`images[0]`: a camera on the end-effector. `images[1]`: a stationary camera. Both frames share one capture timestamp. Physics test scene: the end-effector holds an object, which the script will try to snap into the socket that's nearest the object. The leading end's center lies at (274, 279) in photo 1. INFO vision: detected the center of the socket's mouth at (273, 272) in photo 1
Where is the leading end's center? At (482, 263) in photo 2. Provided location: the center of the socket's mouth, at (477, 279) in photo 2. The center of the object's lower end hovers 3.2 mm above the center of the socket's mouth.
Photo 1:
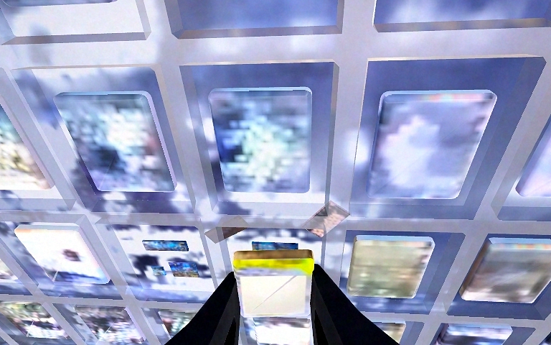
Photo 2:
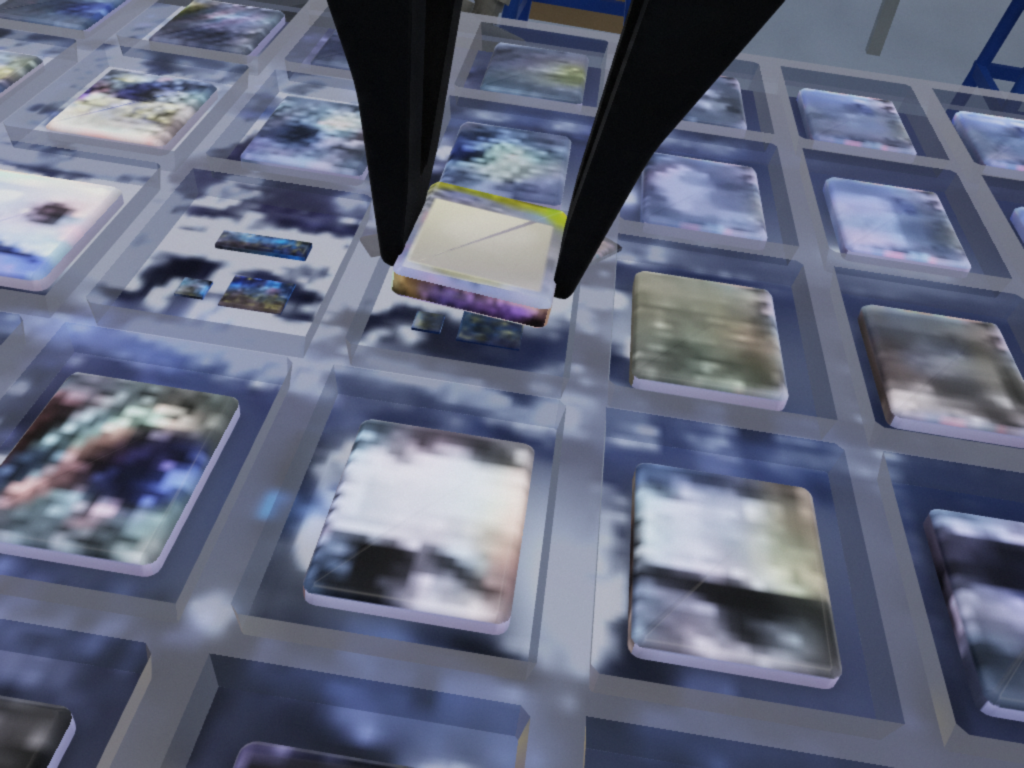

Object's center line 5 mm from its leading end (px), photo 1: (274, 291)
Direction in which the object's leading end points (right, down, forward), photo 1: [0.00, -0.56, 0.83]
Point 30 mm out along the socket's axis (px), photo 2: (492, 120)
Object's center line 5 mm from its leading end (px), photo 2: (487, 238)
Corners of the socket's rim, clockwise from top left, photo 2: (403, 200), (587, 228), (569, 378), (342, 342)
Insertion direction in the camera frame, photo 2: [-0.10, 0.76, 0.65]
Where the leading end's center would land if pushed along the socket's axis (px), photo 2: (481, 278)
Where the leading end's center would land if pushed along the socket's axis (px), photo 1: (275, 271)

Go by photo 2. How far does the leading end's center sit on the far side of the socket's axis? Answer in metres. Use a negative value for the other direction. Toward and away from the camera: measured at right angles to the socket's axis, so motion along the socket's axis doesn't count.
0.0006

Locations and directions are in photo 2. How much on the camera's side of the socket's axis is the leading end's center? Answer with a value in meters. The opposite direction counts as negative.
-0.0006

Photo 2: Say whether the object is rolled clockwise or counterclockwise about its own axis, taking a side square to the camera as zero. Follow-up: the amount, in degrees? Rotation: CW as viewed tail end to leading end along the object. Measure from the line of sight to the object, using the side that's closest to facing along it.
Clockwise, 3 deg

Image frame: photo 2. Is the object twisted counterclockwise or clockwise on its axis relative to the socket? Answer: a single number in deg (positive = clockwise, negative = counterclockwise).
1

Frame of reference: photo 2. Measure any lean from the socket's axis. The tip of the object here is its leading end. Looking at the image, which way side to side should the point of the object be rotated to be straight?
Right

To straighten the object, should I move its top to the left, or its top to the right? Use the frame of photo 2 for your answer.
Top to the left

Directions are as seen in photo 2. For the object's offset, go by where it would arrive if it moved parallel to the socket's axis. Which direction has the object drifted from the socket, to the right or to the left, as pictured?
It has drifted to the right.

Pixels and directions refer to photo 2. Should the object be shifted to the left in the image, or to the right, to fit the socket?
It should be shifted to the left.

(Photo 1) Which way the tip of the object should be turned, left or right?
It should be turned to the right.

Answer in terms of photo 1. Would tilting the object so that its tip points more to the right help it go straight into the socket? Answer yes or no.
yes
